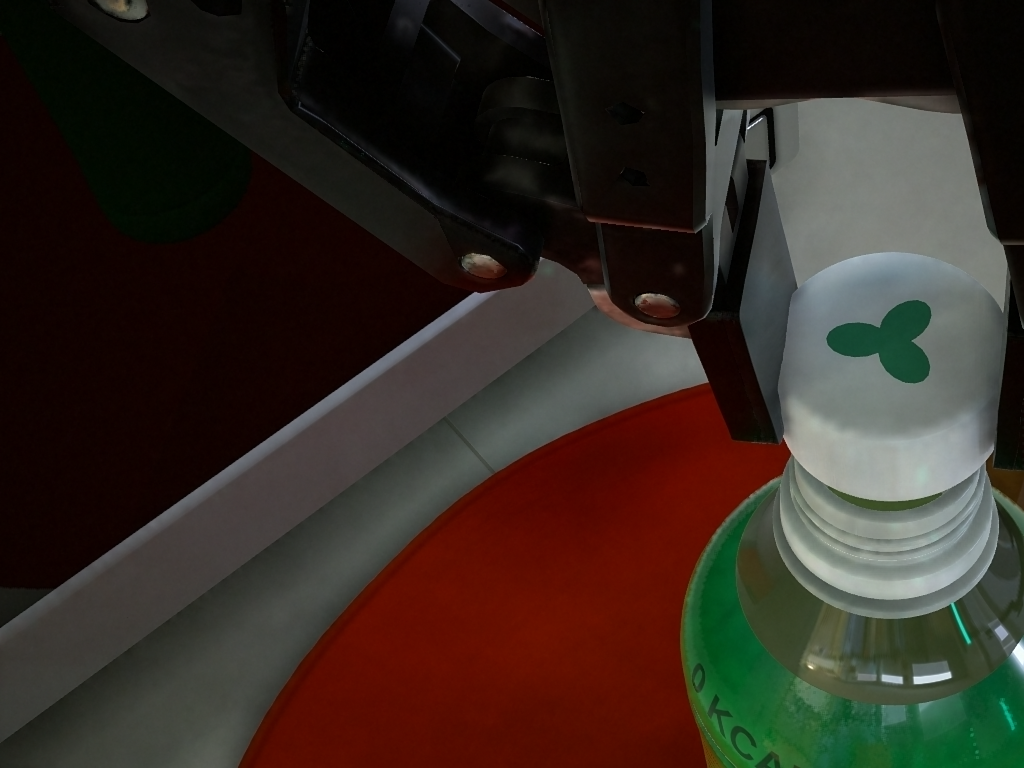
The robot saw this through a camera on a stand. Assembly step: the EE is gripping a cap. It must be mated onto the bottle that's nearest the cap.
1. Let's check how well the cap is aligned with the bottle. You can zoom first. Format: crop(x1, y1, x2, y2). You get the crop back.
crop(674, 240, 1024, 590)
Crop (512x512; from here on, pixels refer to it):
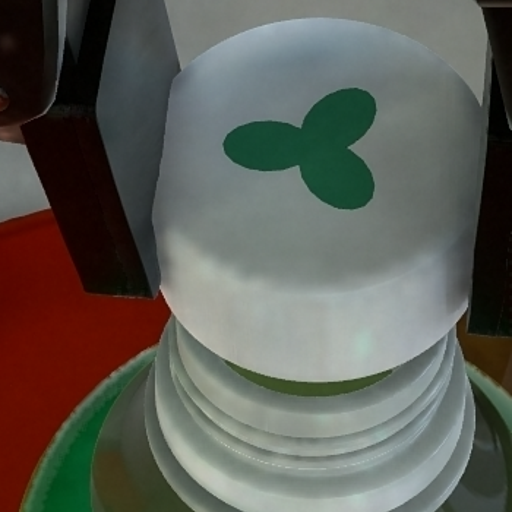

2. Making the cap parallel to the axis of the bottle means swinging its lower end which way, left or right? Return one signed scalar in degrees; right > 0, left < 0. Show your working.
Lower end at (315, 244)
10 mm back along its center line: (312, 186)
If it were straight, that would be at (317, 177)
The difference has a component of 4.9 px left
At about 11.48 px/mm, that's 4.9 / 11.48 = 0.4 mm
Its tail end leans asin(0.4 / 10) = 2° that way, so its lower end points right
Final answer: -2

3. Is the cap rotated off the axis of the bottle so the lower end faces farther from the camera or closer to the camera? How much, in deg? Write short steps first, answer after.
Lower end at (315, 244)
10 mm back along its center line: (312, 186)
If it were straight, that would be at (317, 177)
The difference has a component of 8.3 px closer to the camera
At about 8.61 px/mm, that's 8.3 / 8.61 = 1.0 mm
Its tail end leans asin(1.0 / 10) = 6° that way, so its lower end points farther from the camera
Final answer: farther, 6 deg

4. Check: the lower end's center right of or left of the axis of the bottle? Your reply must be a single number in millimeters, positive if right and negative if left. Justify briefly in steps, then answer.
Lower end at (315, 244), bottle at (310, 301)
Gap along the axis ≈ 4.4 mm
Pushed straight on, it lands at (314, 271)
Its miss has a component of 2.7 px right
Scale that way ≈ 10.85 px/mm
Offset = 2.7 / 10.85 = 0.2 mm
Final answer: 0.2

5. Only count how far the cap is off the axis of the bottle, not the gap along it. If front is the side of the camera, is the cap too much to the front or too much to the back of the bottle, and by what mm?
Too much to the back, 3.6 mm.
